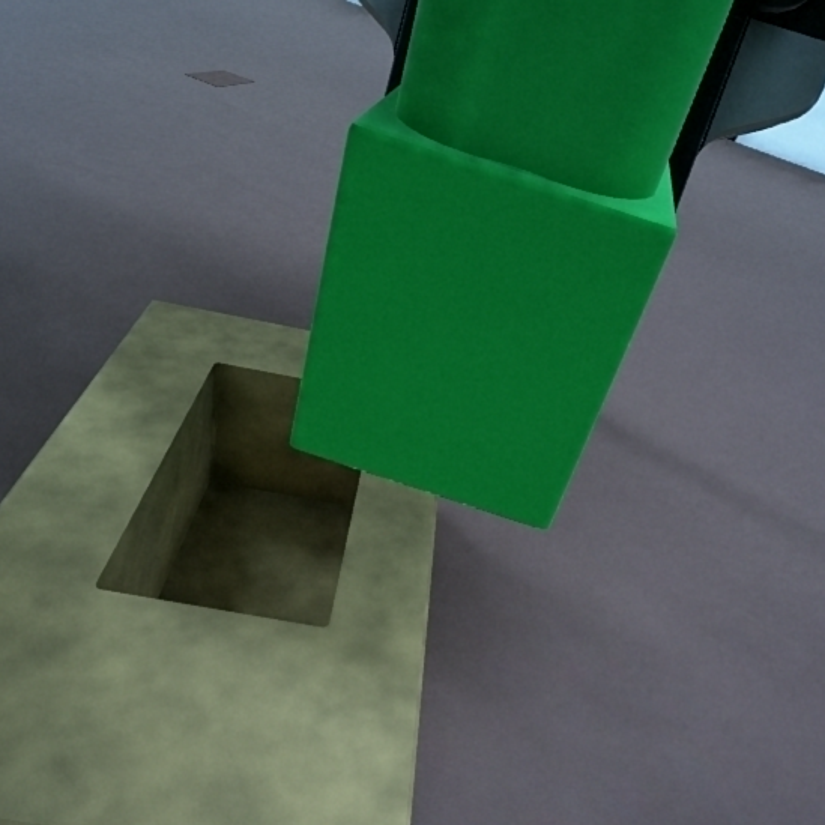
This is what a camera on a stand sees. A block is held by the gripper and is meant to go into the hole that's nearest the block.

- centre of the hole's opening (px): [262, 472]
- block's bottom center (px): [462, 368]
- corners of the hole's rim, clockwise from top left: [214, 361], [377, 393], [328, 628], [93, 588]
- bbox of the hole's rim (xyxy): [93, 361, 377, 628]
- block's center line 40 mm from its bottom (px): [553, 78]
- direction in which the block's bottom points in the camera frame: [-0.25, 0.78, 0.58]
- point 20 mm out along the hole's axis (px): [271, 369]
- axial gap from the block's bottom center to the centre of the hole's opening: 29 mm
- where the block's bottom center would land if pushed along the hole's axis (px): [425, 523]
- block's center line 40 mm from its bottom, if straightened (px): [533, 73]
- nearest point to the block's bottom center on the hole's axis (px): [275, 313]
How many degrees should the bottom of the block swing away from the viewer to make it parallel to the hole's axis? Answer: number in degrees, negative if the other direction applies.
0
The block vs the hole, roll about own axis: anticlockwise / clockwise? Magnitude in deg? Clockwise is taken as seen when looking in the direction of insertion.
clockwise, 8 degrees
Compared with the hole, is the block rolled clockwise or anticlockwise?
clockwise
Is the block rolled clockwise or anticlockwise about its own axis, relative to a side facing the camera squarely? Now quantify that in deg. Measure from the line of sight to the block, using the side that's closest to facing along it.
clockwise, 1 degree
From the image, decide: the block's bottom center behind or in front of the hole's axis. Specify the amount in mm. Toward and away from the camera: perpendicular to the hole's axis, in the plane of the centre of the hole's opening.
in front, 7 mm
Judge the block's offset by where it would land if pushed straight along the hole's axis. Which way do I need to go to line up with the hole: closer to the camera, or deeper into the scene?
Deeper into the scene.
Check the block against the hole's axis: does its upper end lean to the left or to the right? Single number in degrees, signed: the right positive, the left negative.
4
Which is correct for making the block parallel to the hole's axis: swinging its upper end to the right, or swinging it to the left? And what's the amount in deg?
left, 4 degrees
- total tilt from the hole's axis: 4 degrees
